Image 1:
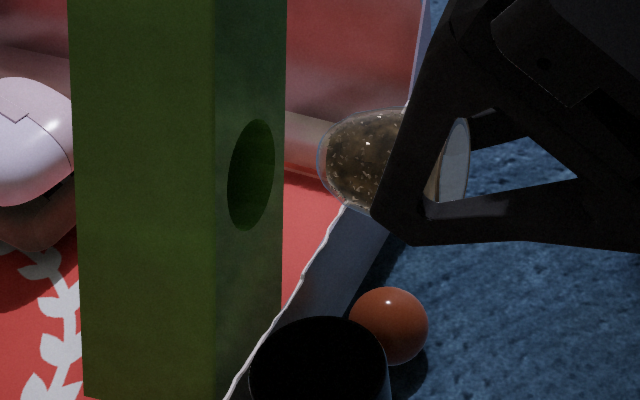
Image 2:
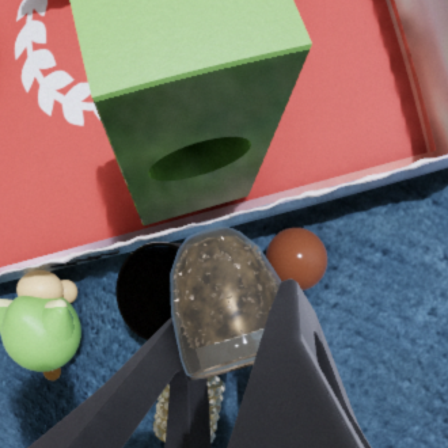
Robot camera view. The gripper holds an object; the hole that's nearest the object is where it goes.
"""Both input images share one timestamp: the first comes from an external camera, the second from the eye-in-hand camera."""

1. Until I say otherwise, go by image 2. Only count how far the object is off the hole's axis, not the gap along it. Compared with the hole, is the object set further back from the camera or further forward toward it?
Further forward

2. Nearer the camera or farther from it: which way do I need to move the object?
Farther from it.

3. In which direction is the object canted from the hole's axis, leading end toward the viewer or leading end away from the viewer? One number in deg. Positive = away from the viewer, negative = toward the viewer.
1.1

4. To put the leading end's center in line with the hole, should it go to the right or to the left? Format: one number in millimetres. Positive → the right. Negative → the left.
4.2

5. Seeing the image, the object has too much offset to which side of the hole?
The left
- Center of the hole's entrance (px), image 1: x=252, y=175
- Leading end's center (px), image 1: x=324, y=155
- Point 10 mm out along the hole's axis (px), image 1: x=286, y=180
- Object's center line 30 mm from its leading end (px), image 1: x=437, y=169
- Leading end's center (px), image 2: x=206, y=233
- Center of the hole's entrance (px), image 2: x=200, y=160
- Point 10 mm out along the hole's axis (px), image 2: x=210, y=192
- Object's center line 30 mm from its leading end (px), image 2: x=240, y=345
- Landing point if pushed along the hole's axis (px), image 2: x=182, y=153
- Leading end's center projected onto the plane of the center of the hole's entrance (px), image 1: x=244, y=144

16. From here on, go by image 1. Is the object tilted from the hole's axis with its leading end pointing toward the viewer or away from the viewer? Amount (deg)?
Away, 0.5°
